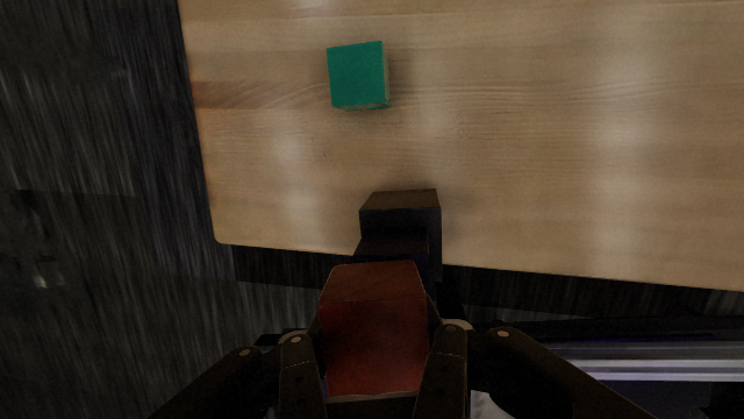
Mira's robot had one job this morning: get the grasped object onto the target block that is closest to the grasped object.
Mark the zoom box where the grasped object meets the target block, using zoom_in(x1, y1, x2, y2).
zoom_in(260, 210, 450, 400)
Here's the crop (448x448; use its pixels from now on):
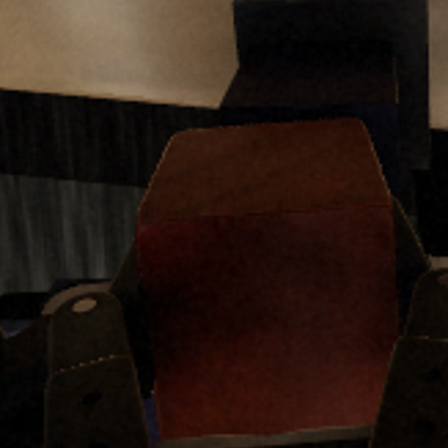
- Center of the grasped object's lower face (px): [275, 211]
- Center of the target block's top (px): [311, 185]
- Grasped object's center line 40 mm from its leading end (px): [274, 302]
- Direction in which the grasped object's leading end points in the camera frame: [0.02, -0.15, 0.99]
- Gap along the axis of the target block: 9 mm
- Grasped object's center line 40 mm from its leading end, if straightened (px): [248, 323]
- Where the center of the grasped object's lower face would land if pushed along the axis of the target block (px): [279, 192]
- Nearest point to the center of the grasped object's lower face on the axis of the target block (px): [308, 204]
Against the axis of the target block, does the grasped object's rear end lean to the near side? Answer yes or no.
Yes
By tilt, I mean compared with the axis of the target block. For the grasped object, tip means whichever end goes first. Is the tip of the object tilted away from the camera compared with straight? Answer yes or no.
yes
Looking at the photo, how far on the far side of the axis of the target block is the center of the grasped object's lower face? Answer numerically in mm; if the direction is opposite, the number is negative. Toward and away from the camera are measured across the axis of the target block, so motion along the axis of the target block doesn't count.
+5
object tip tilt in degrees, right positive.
-6.6
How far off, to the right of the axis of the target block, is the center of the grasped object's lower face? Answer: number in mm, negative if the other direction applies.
-8
